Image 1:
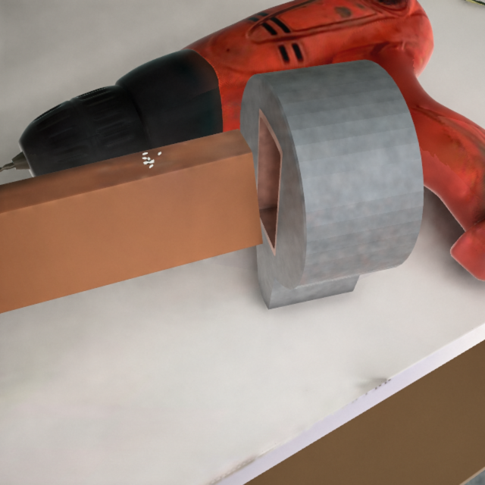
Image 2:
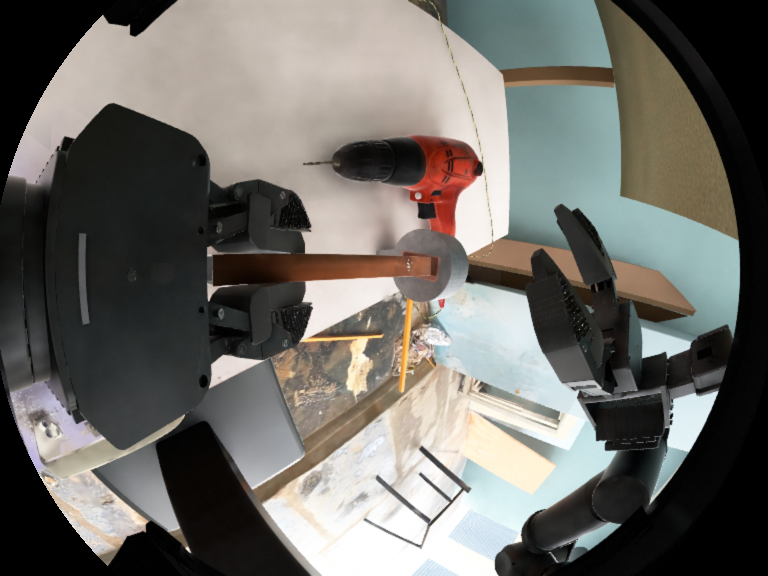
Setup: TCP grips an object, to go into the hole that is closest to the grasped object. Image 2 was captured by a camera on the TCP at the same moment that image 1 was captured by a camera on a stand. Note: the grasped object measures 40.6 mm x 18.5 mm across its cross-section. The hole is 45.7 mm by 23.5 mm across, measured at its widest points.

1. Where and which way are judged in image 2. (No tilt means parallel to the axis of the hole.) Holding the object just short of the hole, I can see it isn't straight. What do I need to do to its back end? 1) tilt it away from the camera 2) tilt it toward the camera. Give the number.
2

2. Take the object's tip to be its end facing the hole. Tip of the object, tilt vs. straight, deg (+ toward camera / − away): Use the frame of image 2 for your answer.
5°

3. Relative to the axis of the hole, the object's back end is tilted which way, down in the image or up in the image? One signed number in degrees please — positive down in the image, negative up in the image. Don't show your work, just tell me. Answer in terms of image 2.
0

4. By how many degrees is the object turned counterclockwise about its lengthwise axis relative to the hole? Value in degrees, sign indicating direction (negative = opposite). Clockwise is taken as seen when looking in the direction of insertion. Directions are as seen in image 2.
8

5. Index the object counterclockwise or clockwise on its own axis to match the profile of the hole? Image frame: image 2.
clockwise
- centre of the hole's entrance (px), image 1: [267, 184]
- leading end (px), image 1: [250, 187]
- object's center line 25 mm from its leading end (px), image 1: [183, 204]
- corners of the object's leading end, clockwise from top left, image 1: [237, 127], [252, 151], [263, 244], [249, 217]
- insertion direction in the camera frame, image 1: [0.96, -0.19, 0.19]
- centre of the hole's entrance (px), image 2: [419, 265]
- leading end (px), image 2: [415, 265]
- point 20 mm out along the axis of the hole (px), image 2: [407, 265]
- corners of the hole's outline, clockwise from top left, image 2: [403, 251], [438, 258], [435, 280], [400, 272]
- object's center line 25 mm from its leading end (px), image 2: [398, 265]
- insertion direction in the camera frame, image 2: [0.67, -0.06, 0.74]
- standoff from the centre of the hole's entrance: 6.4 mm
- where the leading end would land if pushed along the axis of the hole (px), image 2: [419, 265]
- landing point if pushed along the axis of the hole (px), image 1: [267, 184]

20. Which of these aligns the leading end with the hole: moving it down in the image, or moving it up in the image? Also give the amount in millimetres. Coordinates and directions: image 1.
0.0 mm
